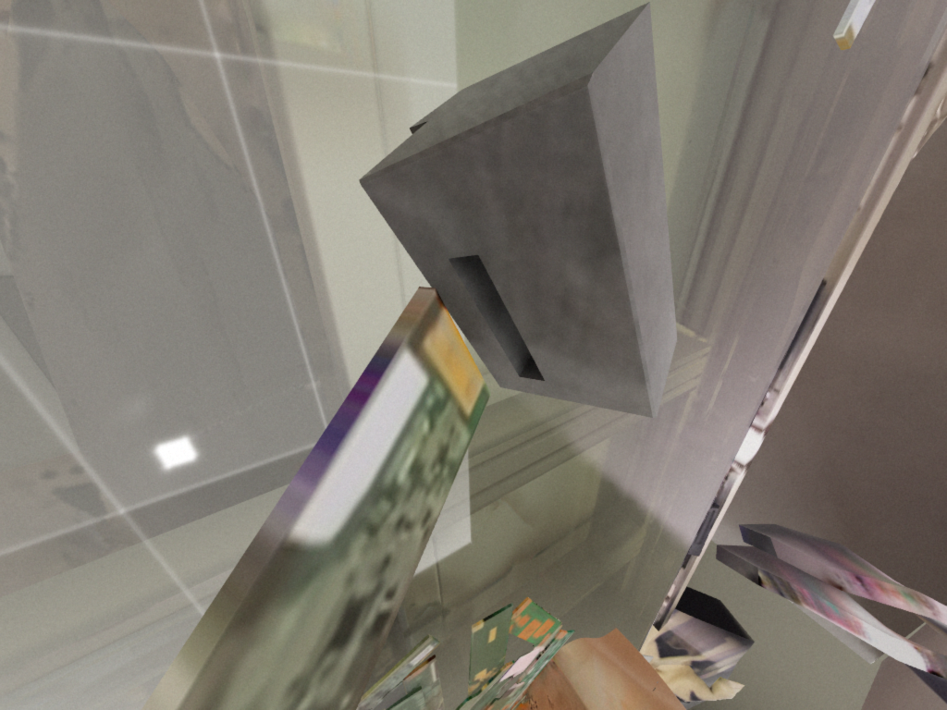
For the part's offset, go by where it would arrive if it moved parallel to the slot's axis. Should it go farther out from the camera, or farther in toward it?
Farther out from the camera, 5.0 mm.

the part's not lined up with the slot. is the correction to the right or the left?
to the right

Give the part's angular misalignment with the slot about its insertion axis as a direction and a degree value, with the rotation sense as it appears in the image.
clockwise 12 deg

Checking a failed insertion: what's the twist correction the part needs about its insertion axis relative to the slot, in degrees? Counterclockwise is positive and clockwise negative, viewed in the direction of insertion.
12°

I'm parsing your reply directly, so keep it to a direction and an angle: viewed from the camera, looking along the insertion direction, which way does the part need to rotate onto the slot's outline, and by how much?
counterclockwise 12°

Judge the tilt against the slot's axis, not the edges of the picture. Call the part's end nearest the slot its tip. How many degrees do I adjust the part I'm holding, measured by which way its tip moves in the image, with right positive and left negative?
5°

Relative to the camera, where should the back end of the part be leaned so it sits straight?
Away from the camera

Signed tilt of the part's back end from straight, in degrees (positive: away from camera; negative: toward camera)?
-2°
